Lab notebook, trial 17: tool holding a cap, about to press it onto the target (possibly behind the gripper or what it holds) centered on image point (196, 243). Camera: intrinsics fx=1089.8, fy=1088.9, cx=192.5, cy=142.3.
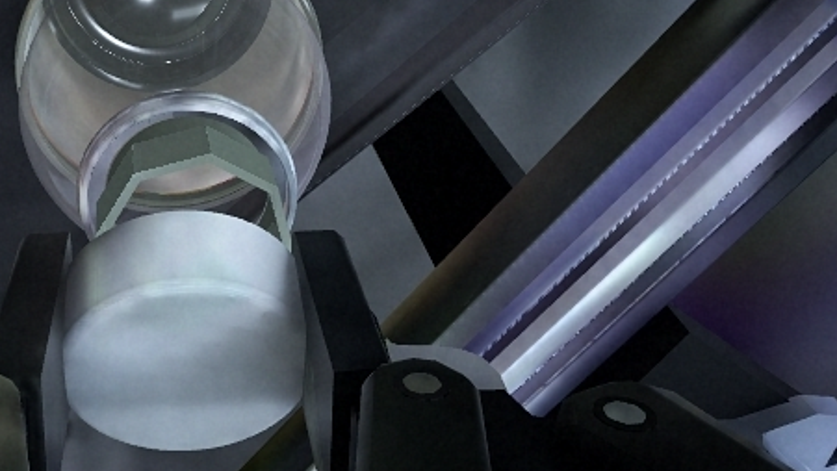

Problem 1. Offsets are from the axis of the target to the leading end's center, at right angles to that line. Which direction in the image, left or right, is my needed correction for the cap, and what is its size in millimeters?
Right, 2.9 mm

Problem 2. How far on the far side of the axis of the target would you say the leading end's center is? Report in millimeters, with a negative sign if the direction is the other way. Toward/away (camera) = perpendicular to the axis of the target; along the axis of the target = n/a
4.3

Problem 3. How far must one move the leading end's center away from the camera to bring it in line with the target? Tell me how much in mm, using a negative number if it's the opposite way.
-4.3

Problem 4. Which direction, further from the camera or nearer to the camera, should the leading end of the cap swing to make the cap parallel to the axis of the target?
Further

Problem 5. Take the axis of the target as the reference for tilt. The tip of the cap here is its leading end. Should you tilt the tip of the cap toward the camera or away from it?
away
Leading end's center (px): [182, 299]
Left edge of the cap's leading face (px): [59, 311]
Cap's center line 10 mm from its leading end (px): [185, 355]
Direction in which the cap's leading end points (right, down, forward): [-0.05, -0.63, 0.77]
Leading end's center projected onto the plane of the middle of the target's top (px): [179, 271]
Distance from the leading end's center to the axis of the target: 5.2 mm
